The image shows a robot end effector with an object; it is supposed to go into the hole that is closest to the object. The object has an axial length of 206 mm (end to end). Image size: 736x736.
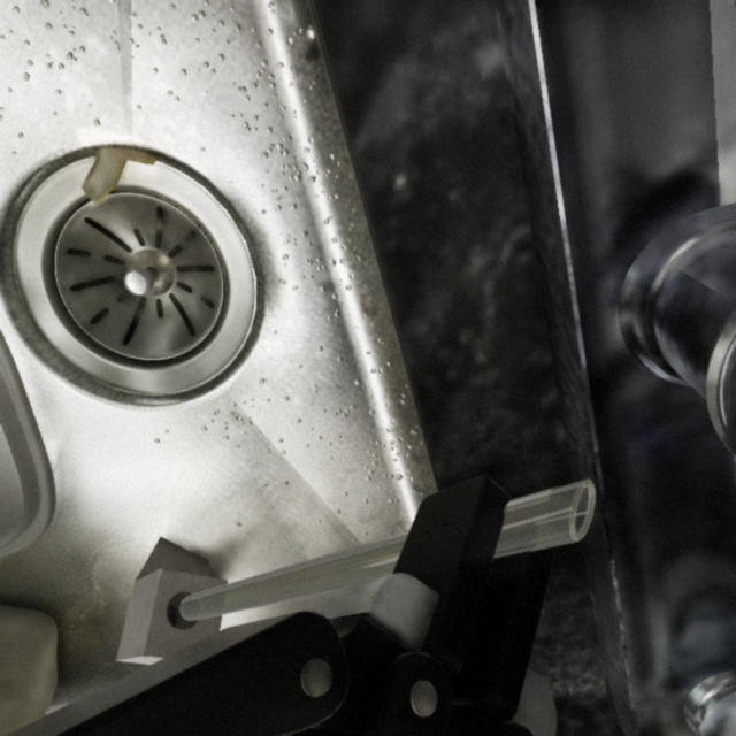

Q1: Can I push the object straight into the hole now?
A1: Yes. It's lined up and straight, so slide it straight in.
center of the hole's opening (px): (184, 610)
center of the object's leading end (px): (191, 608)
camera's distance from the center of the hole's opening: 30.5 cm
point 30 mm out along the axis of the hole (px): (209, 602)
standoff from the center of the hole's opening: 13.7 mm
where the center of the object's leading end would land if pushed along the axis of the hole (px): (180, 611)
